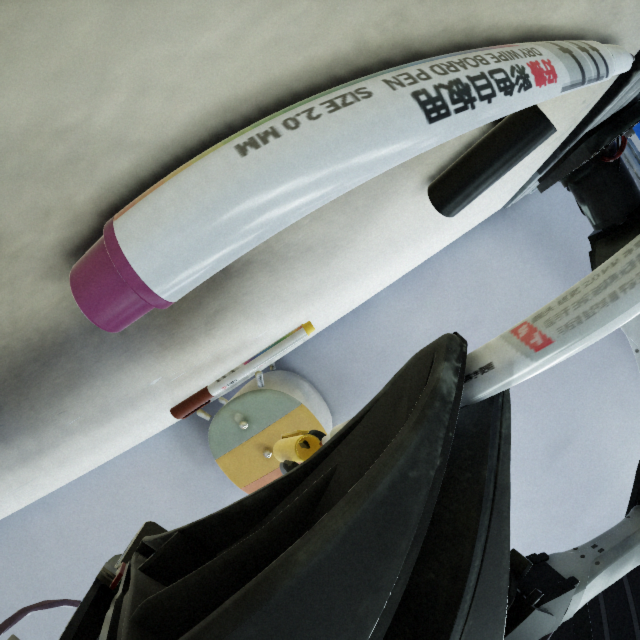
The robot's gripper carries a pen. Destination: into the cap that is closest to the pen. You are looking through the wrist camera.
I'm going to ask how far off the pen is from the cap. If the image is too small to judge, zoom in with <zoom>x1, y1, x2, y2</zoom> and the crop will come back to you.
<zoom>260, 400, 360, 500</zoom>
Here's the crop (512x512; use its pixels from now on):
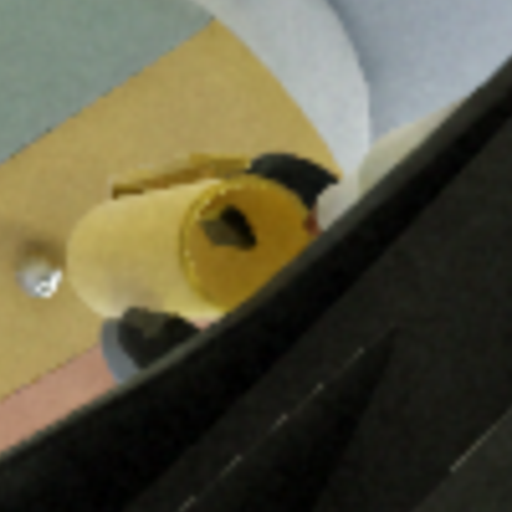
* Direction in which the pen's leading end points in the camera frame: [-0.49, 0.49, 0.72]
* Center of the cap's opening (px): (249, 246)
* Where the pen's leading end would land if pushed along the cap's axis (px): (281, 230)
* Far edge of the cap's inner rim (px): (308, 238)
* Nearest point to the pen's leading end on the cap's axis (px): (276, 243)
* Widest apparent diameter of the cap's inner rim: 124 px
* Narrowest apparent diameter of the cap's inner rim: 120 px
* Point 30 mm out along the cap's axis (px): (403, 225)
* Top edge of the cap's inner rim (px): (240, 185)
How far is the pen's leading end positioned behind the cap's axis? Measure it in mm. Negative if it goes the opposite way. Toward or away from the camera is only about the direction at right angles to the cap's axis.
3
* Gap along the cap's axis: 7 mm
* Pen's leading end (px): (309, 226)
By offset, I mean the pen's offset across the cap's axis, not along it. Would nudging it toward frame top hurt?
Yes
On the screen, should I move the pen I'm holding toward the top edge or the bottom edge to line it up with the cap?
bottom
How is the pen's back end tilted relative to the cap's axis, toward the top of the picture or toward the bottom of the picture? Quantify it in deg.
Hard to tell from this view: somewhere between 18° up and 42° down. I'd look again from closer, or from another side.
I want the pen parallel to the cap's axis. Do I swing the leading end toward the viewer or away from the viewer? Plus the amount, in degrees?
Can't tell exactly from this view: somewhere between 10° toward and 50° away. I'd look again from closer, or from another side.
